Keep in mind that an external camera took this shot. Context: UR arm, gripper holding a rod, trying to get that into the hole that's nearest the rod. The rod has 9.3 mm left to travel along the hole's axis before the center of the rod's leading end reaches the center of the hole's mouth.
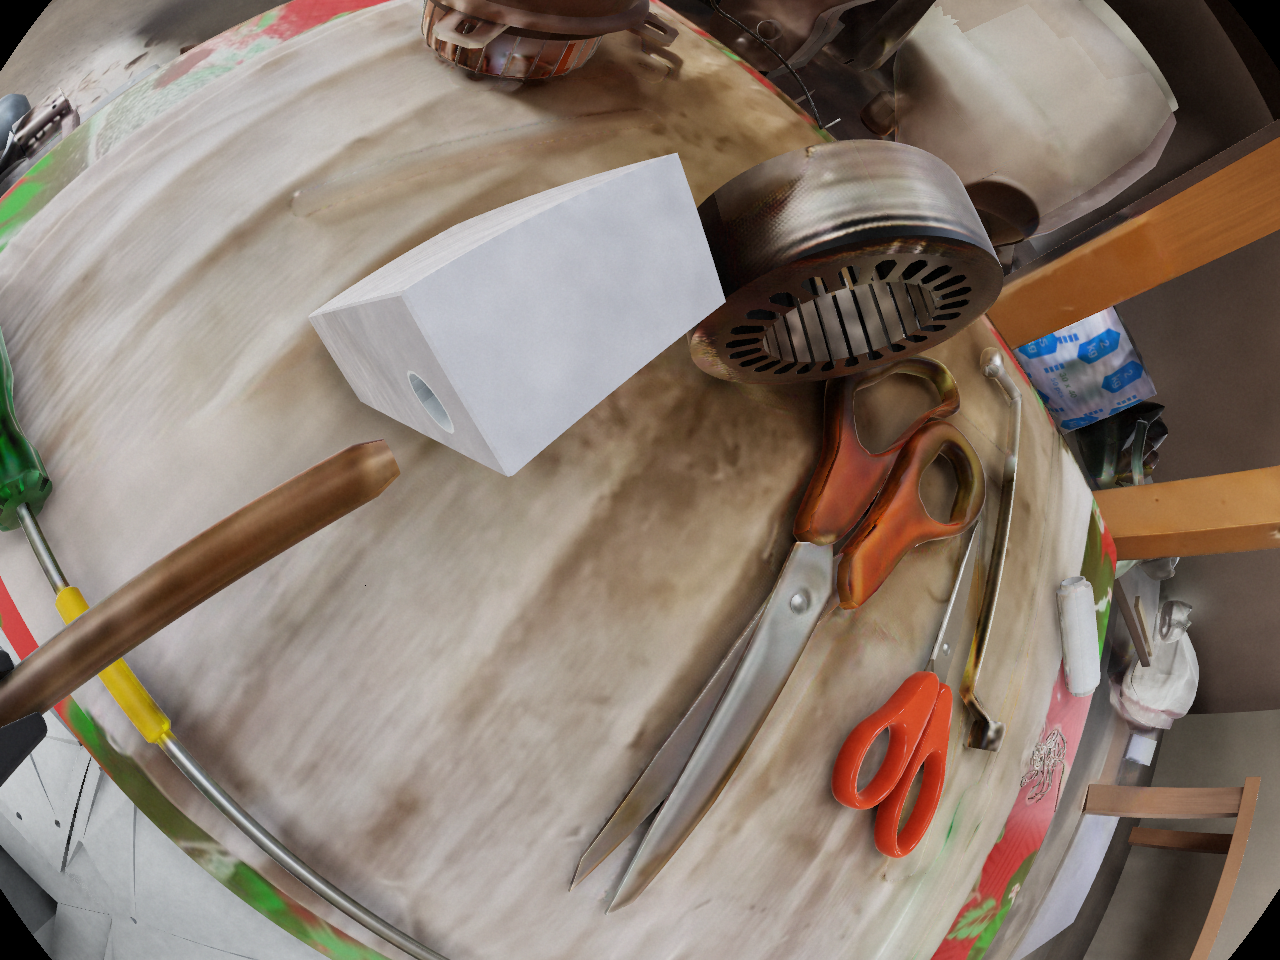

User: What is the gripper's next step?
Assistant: Swing the rod's rear end 11 degrees down in the image, pivoting on its leading end. Shift the rod 3 mm up in the image and 3 mm closer to the camera. Then guide it straight in.
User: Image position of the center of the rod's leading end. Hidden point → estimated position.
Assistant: (391, 456)
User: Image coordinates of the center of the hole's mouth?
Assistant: (430, 402)
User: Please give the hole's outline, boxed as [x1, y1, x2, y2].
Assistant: [409, 373, 452, 430]
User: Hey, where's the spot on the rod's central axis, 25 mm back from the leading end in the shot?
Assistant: (252, 535)
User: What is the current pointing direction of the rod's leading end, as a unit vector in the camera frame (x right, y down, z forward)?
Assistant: [0.74, -0.47, 0.49]
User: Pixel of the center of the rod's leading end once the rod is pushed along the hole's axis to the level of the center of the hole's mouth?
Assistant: (437, 419)
